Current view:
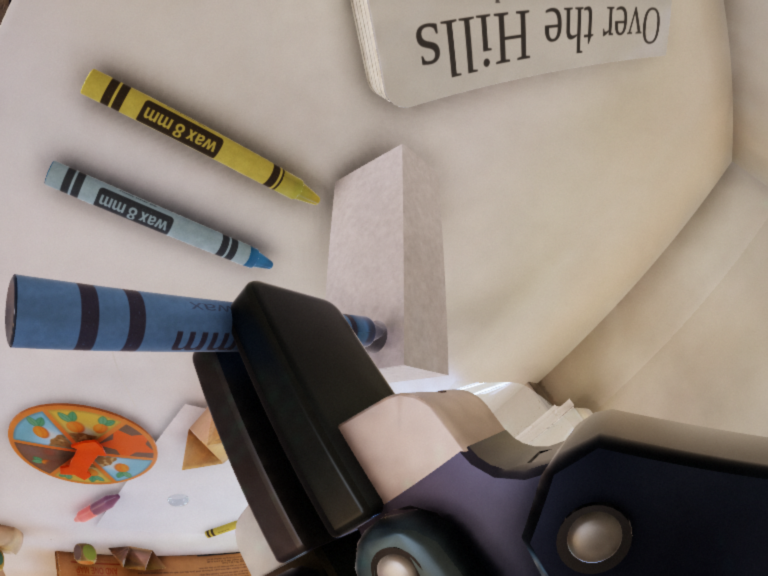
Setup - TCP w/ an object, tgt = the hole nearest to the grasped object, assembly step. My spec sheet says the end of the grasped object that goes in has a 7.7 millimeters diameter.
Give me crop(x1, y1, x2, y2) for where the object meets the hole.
crop(310, 280, 410, 380)
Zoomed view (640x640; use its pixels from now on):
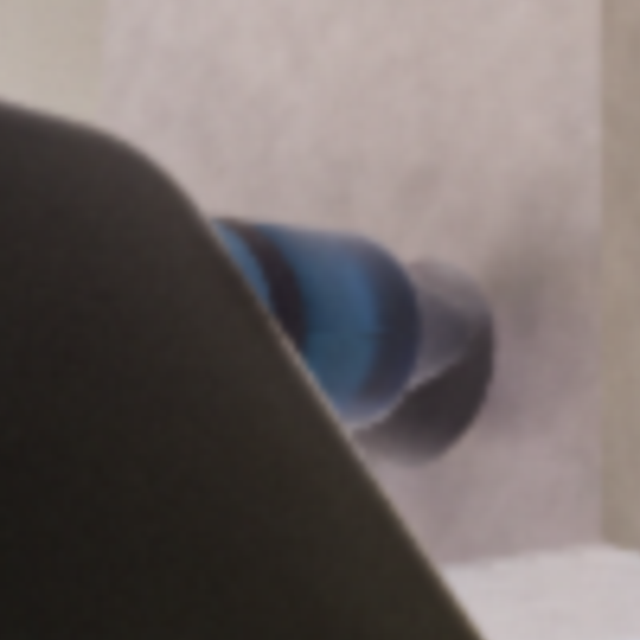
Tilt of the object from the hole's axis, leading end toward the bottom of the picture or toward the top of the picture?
Up
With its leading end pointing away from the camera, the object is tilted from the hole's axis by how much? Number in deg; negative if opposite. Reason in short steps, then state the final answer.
Leading end at (448, 332)
10 mm back along its center line: (327, 329)
If it were straight, that would be at (277, 277)
The difference has a component of 52.5 px nearer to the camera
At about 17.44 px/mm, that's 52.5 / 17.44 = 3.0 mm
Its rear end leans asin(3.0 / 10) = 17° that way, so its leading end points further from the camera
=> 17
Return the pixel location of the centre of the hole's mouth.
(413, 363)
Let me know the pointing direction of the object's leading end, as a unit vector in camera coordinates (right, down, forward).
[0.45, 0.11, 0.88]
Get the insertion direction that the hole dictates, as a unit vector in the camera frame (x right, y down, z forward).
[0.66, 0.29, 0.69]
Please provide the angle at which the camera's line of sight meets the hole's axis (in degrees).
45°
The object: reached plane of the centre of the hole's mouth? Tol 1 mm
Yes
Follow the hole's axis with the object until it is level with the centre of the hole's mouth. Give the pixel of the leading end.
(451, 333)
